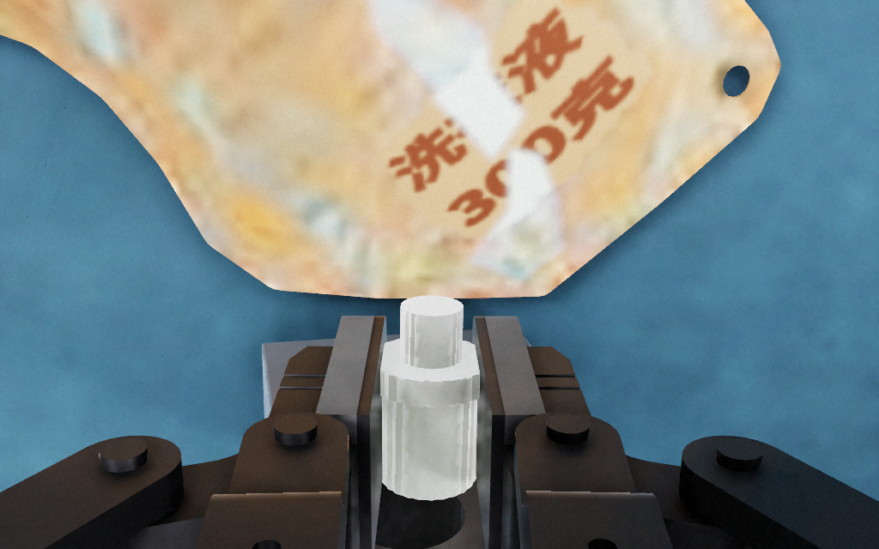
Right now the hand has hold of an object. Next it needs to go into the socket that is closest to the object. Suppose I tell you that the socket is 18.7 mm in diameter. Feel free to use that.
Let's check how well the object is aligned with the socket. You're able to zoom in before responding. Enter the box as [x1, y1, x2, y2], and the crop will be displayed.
[250, 189, 610, 549]
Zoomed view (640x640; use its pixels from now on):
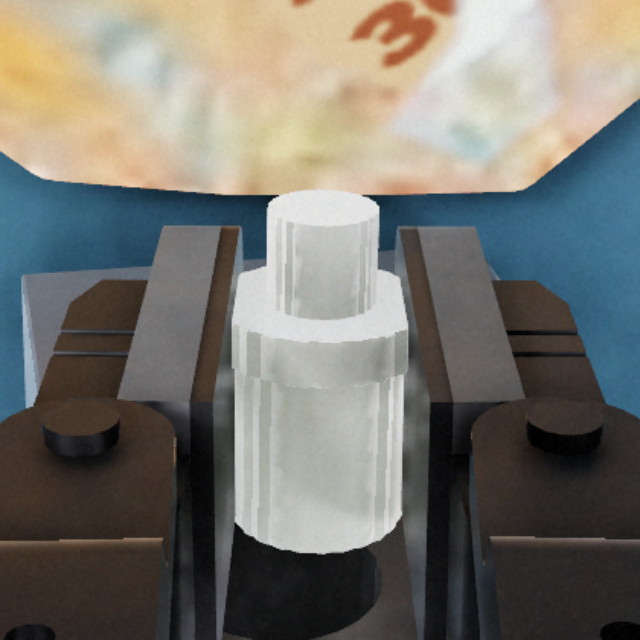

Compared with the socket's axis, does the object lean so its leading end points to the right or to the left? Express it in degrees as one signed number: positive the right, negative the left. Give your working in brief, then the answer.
Leading end at (315, 514)
20 mm back along its center line: (321, 297)
If it were straight, that would be at (323, 306)
The difference has a component of 1.8 px to the left
At about 12.17 px/mm, that's 1.8 / 12.17 = 0.1 mm
Its tail end leans asin(0.1 / 20) = 0° that way
Answer: 0

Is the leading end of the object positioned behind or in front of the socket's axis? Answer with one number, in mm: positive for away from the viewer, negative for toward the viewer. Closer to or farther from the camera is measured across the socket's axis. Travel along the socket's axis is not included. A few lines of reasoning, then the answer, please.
Leading end at (315, 514), socket at (278, 576)
Gap along the axis ≈ 10.1 mm
Pushed straight in, it lands at (312, 611)
Its miss has a component of 34.5 px toward the viewer
Scale that way ≈ 6.78 px/mm
Offset = 34.5 / 6.78 = 5.1 mm
Answer: -5.1

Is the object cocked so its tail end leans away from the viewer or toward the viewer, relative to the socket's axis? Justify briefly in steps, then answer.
Leading end at (315, 514)
20 mm back along its center line: (321, 297)
If it were straight, that would be at (323, 306)
The difference has a component of 9.9 px away from the viewer
At about 5.57 px/mm, that's 9.9 / 5.57 = 1.8 mm
Its tail end leans asin(1.8 / 20) = 5° that way, so its leading end points toward the viewer
Answer: away
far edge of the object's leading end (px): (316, 474)
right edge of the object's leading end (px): (402, 516)
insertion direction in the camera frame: [-0.03, 0.92, 0.38]
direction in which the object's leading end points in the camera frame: [-0.03, 0.95, 0.30]
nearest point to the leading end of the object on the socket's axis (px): (281, 481)
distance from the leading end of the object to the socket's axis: 5.9 mm
